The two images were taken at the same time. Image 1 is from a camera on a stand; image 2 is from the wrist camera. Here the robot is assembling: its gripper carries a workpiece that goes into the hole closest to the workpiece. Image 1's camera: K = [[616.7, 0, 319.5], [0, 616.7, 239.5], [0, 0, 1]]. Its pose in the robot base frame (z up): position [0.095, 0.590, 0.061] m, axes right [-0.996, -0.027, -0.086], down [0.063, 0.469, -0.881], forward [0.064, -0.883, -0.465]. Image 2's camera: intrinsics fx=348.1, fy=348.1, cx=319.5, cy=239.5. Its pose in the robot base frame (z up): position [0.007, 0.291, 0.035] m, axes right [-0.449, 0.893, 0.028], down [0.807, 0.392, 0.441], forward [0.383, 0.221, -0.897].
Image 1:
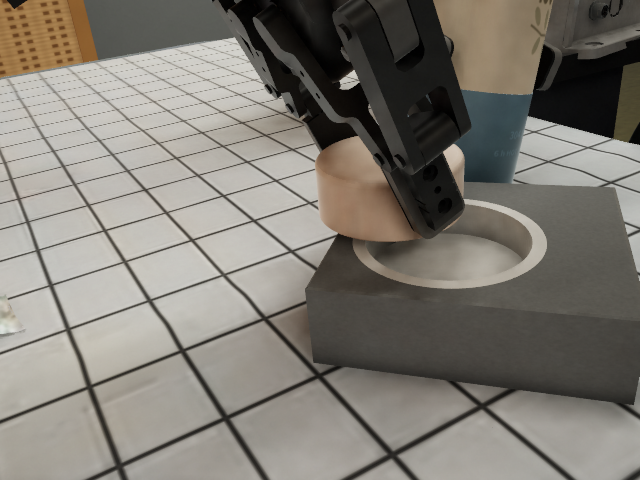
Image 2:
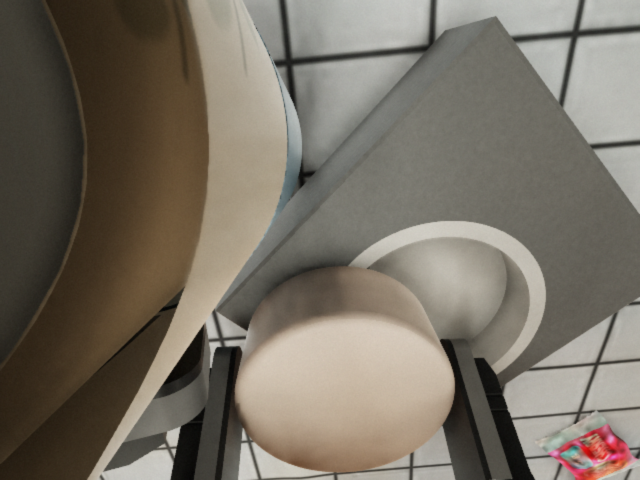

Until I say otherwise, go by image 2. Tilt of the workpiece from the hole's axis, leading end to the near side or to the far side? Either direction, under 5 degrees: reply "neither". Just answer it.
neither
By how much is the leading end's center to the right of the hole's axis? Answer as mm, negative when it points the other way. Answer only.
-33.7
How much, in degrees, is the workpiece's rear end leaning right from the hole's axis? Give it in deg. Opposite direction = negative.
0
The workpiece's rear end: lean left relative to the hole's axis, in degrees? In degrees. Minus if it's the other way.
0
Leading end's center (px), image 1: (389, 208)
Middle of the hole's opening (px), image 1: (446, 237)
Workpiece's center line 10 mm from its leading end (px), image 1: (389, 188)
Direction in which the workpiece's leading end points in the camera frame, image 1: [0.08, 0.88, 0.46]
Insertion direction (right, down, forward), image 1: [0.09, 0.88, 0.47]
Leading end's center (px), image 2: (338, 344)
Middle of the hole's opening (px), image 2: (432, 322)
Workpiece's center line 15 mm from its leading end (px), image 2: (342, 377)
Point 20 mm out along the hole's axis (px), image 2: (454, 366)
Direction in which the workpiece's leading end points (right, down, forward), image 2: [-0.03, -0.43, 0.90]
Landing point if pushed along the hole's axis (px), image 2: (338, 339)
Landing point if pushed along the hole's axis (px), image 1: (390, 213)
